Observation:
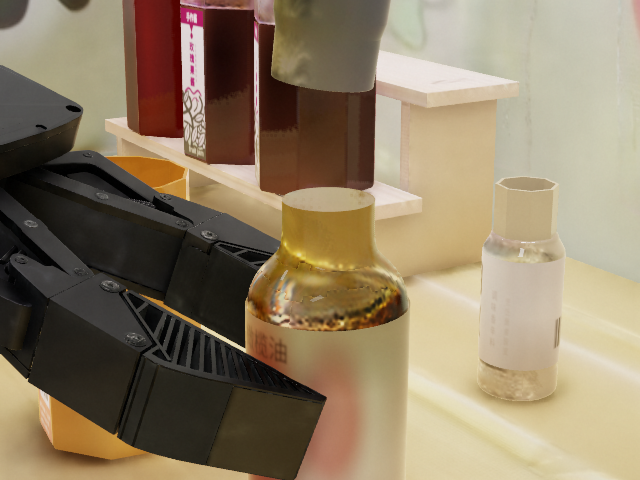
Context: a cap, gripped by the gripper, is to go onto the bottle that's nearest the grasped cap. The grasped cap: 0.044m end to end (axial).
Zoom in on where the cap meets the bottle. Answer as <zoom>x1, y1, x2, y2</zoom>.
<zoom>170, 0, 510, 340</zoom>
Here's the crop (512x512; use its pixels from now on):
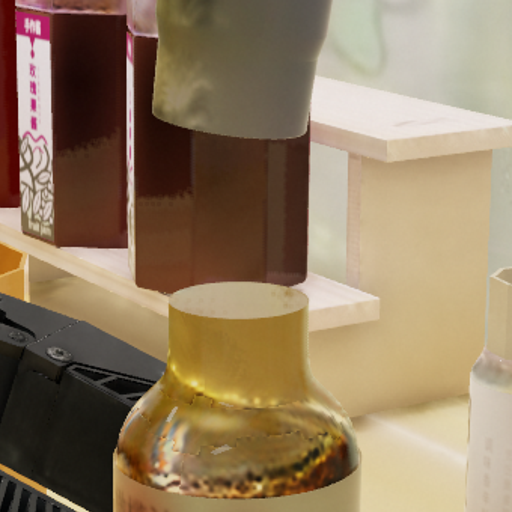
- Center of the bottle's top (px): (239, 299)
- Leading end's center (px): (228, 122)
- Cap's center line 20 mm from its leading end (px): (244, 5)
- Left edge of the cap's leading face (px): (151, 112)
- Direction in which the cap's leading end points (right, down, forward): [-0.13, 0.95, 0.29]
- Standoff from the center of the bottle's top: 3.15 cm
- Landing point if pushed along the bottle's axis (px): (228, 299)
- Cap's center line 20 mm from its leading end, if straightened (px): (229, 4)

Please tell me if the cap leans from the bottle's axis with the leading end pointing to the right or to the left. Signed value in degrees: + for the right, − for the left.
-7.1

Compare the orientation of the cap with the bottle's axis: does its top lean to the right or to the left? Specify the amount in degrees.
Right, 7.1°

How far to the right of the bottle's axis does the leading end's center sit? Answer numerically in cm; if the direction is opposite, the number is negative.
-0.19

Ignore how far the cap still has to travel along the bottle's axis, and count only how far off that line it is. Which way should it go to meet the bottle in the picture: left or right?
Right
